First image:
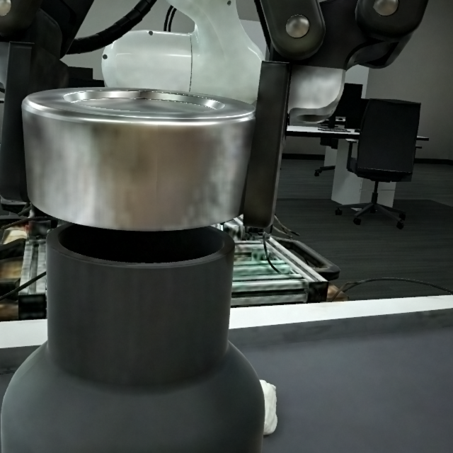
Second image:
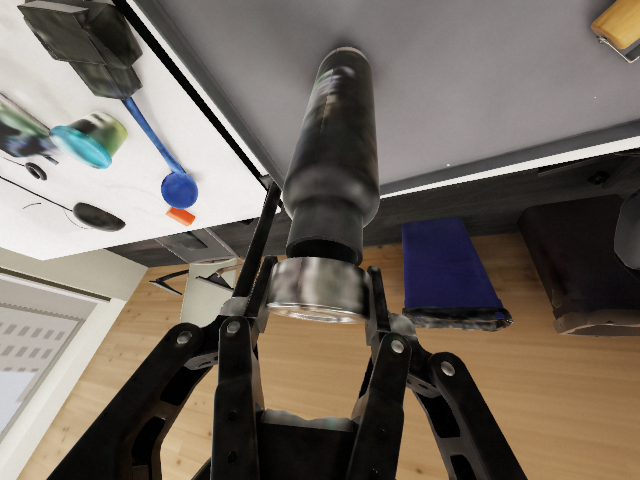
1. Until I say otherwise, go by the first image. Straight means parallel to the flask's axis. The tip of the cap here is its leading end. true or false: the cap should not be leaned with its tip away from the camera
true

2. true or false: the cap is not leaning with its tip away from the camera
false
